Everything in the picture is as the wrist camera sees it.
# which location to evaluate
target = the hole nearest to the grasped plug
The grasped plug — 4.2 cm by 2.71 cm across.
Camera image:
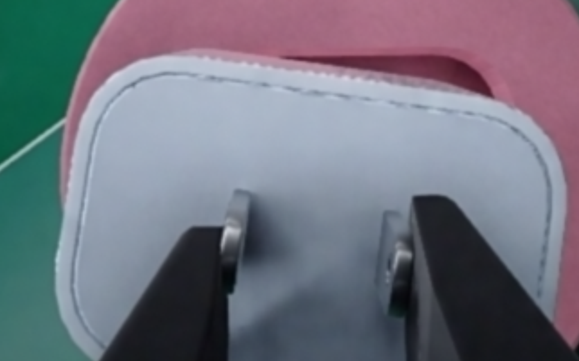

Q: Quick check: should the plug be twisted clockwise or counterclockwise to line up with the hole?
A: counterclockwise
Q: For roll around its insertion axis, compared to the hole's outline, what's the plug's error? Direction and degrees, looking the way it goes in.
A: Clockwise 9°
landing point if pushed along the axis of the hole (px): (305, 177)
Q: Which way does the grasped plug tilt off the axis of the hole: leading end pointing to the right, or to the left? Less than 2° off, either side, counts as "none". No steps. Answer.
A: none
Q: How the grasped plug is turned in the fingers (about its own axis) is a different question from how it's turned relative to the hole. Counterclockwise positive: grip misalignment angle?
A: -8°
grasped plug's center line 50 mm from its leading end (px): (313, 251)
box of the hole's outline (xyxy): [170, 45, 523, 294]
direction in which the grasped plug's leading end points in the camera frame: [-0.01, 0.11, 0.99]
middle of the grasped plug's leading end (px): (307, 183)
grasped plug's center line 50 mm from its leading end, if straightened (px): (311, 198)
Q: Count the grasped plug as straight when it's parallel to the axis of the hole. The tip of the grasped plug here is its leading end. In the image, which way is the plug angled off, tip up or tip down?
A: Tip up
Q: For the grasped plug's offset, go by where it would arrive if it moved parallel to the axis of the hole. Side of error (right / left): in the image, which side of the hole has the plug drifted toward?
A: Left
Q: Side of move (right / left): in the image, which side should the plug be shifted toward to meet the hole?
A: Right
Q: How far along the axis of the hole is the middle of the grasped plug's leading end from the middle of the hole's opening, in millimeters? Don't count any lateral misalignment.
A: Can't tell exactly from nearly end-on: roughly 18 to 39 mm. A look from the side would settle it.
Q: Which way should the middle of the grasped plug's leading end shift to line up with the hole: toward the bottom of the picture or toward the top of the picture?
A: up
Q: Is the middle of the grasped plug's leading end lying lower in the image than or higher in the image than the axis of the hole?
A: lower
